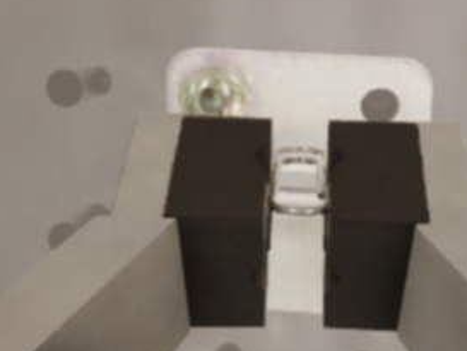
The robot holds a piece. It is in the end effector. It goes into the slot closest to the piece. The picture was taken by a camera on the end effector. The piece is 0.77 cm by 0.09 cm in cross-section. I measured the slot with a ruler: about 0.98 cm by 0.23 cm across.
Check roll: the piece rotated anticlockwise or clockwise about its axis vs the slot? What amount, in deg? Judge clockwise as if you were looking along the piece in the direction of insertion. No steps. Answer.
Anticlockwise, 1.0 degrees
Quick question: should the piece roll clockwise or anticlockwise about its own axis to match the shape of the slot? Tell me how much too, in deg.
Clockwise, 1.0 degrees
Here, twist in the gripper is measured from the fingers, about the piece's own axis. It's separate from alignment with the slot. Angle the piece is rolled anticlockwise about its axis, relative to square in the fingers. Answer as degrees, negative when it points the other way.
0.5
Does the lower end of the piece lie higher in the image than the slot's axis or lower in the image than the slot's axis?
Higher
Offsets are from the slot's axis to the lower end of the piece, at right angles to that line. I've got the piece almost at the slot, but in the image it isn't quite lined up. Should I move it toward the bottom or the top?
bottom
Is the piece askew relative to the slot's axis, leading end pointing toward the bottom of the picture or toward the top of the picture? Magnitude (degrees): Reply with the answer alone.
Up, 1.1 degrees
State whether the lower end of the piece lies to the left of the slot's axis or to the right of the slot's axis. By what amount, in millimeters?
Right, 2.1 mm
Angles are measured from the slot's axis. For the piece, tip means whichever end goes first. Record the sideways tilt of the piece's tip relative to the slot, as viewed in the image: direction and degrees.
Left, 4.8°
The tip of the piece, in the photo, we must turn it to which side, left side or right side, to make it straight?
right
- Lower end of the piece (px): (300, 149)
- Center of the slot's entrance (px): (288, 194)
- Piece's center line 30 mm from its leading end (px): (297, 201)
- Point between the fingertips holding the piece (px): (299, 152)
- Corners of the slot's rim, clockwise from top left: (255, 184), (321, 188), (321, 204), (254, 200)
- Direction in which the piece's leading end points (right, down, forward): [-0.02, -0.18, 0.98]
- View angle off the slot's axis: 13.9 degrees
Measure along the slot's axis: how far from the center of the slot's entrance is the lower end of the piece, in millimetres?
Hard to tell when looking along the axis: roughly 1 to 14 mm. A look from the side would help.
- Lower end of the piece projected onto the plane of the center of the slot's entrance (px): (302, 145)
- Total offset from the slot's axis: 7.5 mm
